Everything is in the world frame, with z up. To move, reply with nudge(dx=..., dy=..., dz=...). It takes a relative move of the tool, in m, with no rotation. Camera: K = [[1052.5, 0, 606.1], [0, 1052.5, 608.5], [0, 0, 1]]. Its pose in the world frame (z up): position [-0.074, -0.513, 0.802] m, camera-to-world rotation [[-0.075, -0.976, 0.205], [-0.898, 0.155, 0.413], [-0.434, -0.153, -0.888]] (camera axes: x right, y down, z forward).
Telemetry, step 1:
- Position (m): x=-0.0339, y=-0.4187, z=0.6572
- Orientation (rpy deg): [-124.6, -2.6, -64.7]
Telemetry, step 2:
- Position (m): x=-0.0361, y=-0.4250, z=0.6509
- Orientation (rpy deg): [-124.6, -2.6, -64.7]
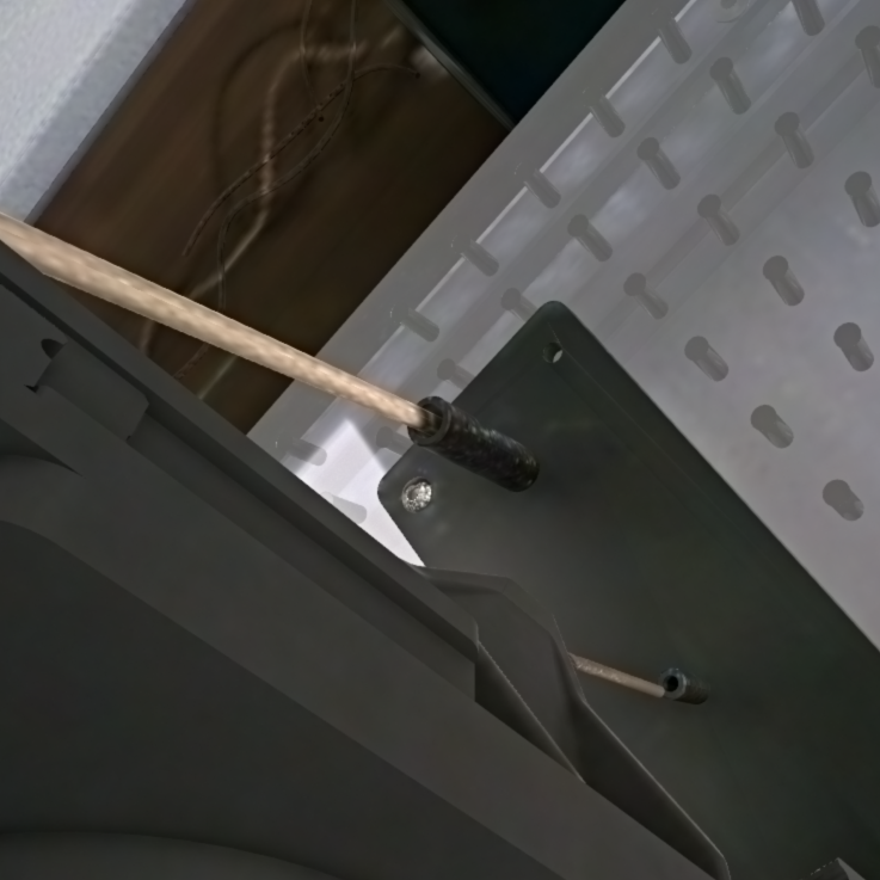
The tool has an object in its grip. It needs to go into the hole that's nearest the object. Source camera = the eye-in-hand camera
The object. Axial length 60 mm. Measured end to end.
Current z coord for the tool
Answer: 0.6509 m
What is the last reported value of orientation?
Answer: [-124.6, -2.6, -64.7]
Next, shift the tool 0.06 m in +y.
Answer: nudge(dx=0.0000, dy=0.0600, dz=0.0000)
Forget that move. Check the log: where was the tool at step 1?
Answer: x=-0.0339, y=-0.4187, z=0.6572
